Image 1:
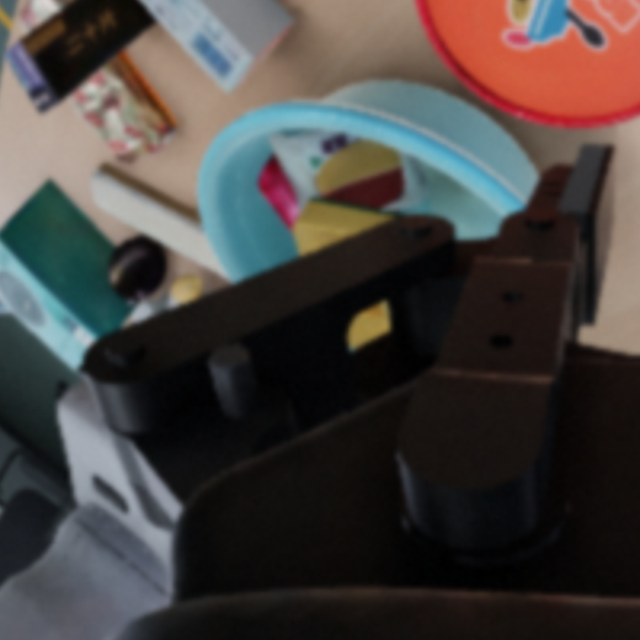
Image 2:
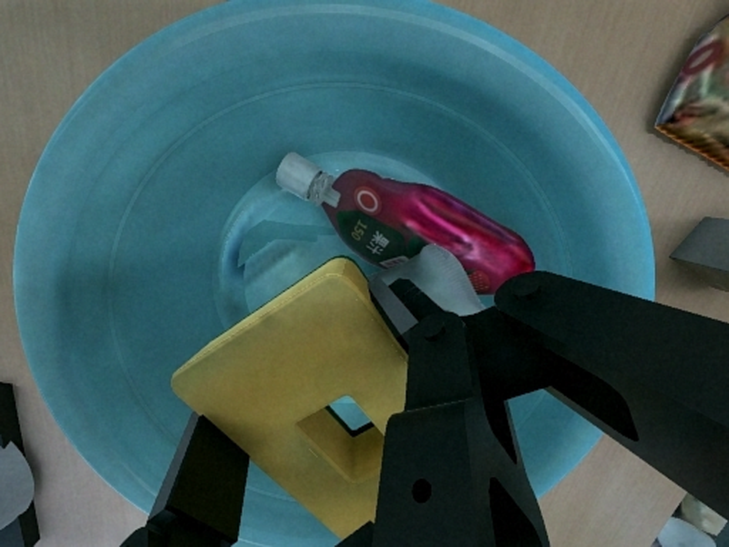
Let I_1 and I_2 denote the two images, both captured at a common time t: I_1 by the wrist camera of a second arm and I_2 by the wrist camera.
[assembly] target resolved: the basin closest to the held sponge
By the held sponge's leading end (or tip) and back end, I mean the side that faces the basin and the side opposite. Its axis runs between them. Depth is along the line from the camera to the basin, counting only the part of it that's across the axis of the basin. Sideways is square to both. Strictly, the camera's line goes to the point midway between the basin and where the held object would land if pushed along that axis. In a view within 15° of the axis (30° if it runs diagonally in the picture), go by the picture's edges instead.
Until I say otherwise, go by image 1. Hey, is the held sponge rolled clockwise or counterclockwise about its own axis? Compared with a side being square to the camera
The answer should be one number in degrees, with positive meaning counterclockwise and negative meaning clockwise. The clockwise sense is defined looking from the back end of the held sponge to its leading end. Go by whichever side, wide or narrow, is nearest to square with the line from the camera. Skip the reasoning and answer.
29
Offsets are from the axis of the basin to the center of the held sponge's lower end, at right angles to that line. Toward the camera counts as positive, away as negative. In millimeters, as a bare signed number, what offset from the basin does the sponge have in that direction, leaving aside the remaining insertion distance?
11
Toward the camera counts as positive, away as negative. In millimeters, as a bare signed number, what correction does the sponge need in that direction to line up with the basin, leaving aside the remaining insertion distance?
-11
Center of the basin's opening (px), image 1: [376, 272]
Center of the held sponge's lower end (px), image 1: [376, 269]
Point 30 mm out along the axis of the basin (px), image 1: [356, 309]
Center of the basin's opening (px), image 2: [345, 358]
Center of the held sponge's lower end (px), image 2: [349, 389]
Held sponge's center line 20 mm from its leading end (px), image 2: [348, 429]
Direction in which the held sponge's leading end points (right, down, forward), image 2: [-0.03, -0.32, 0.95]
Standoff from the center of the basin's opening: 6 mm
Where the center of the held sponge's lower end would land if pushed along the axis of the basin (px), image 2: [350, 379]
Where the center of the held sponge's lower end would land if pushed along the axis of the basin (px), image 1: [380, 262]
